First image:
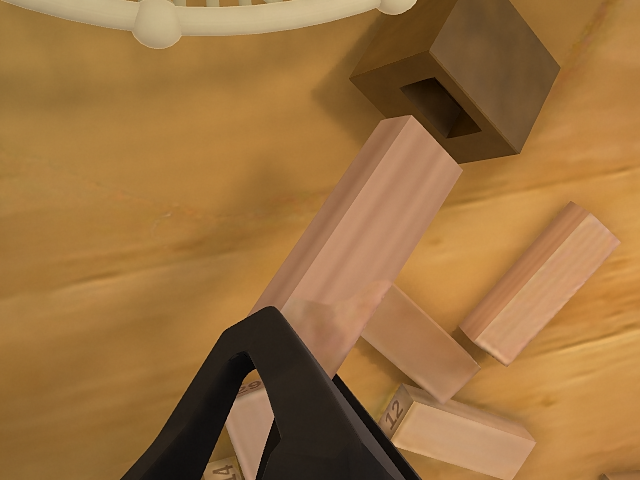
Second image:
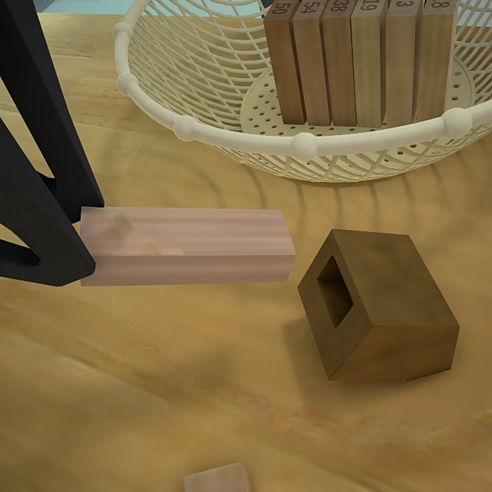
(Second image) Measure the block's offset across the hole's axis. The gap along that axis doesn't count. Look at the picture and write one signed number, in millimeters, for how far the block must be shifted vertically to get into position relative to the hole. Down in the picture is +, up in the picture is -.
+15 mm
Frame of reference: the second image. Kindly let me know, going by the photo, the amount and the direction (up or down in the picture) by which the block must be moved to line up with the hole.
Down, 15 mm
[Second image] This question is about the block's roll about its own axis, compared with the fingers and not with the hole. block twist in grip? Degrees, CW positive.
-8°
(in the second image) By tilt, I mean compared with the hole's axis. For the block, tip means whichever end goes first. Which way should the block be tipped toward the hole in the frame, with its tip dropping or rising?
dropping
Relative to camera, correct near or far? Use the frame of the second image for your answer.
Far
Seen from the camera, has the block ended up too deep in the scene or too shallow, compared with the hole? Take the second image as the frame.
Too shallow
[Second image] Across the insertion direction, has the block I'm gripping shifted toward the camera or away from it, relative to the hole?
It has shifted toward the camera.
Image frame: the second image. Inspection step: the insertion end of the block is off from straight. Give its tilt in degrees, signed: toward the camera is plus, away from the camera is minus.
6°
